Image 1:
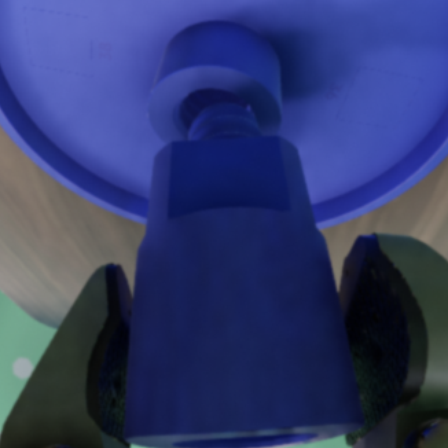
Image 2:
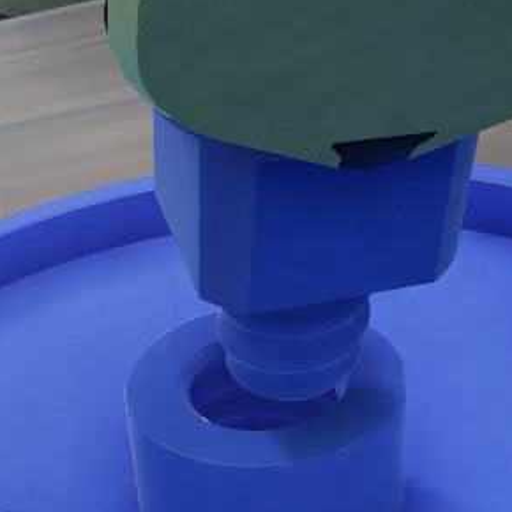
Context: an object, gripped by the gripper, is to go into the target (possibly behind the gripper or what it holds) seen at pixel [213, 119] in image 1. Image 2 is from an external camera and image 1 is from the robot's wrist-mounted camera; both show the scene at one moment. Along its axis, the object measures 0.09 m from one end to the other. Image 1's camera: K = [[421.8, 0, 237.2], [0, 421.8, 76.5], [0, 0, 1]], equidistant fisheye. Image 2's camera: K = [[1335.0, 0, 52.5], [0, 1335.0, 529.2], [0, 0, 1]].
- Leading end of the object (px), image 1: x=224, y=122
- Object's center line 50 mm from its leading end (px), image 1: x=232, y=266
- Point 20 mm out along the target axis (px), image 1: x=207, y=167
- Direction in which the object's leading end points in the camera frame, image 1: [-0.06, -0.57, 0.82]
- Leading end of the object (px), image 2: x=285, y=367
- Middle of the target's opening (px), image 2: x=265, y=378
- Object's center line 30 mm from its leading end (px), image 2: x=298, y=198
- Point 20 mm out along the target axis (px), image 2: x=258, y=266
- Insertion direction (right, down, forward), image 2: [0.15, 0.74, 0.65]
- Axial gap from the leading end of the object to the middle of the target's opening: 0.38 cm
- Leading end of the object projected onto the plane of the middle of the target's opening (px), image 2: x=286, y=388
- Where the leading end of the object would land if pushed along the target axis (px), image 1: x=225, y=114
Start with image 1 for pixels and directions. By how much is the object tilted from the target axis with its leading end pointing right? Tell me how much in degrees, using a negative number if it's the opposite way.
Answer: -6.1
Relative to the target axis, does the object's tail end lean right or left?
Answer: Right
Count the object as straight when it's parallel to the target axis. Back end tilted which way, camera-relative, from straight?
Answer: Toward the camera.
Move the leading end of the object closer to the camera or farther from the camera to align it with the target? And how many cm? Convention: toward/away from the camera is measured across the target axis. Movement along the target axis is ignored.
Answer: Farther, 0.28 cm
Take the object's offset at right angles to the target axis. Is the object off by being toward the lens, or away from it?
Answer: Toward the lens, 2.8 mm.
